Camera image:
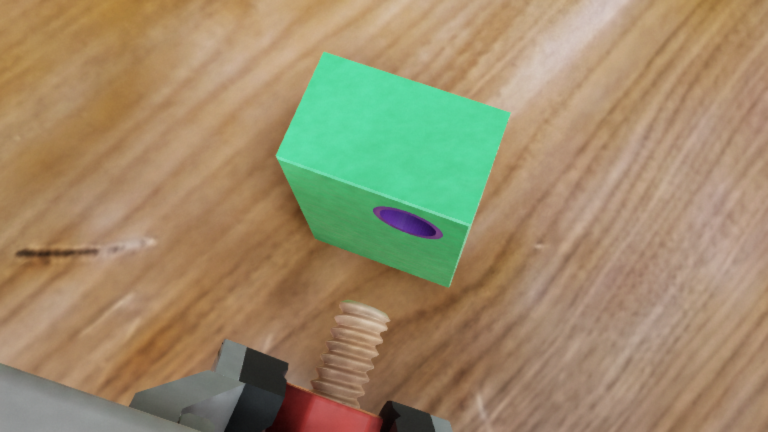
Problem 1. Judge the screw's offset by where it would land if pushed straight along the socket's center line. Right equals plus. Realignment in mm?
1.8 mm
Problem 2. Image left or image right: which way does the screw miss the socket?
Image left
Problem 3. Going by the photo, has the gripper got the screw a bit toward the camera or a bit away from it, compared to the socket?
A bit toward the camera, 3.7 mm.
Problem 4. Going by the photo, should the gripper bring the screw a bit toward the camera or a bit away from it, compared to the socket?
A bit away from the camera, 3.7 mm.
